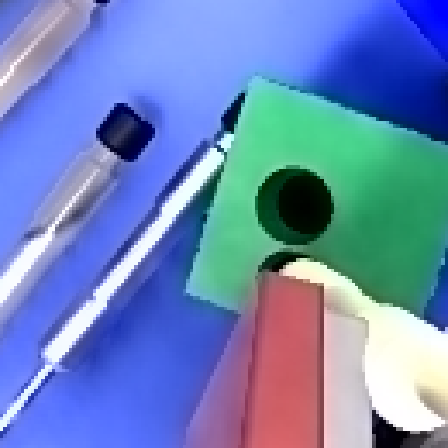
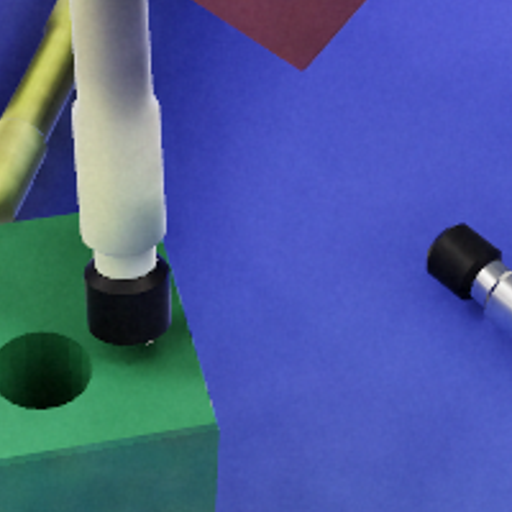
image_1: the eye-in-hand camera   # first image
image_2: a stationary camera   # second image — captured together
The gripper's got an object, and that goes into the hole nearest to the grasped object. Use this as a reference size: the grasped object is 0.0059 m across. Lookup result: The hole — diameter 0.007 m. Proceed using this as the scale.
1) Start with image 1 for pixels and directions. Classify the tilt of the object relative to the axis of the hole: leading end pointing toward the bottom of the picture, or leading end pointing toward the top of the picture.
Up

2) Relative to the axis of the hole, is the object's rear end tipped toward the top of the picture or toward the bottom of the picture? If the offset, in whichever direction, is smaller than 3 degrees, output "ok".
Down

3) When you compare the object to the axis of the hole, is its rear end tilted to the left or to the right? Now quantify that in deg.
13 degrees right

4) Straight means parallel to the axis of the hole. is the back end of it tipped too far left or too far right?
right
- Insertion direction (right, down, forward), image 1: [-0.05, -0.21, 0.98]
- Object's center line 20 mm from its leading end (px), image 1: (336, 317)
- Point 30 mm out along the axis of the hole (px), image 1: (273, 210)
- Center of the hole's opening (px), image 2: (41, 370)
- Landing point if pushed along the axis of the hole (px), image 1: (287, 280)
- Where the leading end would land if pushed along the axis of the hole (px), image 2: (129, 339)
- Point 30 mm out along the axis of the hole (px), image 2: (34, 48)
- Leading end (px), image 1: (286, 280)
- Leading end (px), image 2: (130, 329)

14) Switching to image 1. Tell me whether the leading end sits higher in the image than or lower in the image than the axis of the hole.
Lower
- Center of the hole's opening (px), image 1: (294, 206)

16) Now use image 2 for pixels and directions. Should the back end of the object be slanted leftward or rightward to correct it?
It should be slanted rightward.

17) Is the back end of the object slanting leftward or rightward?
It slants leftward.
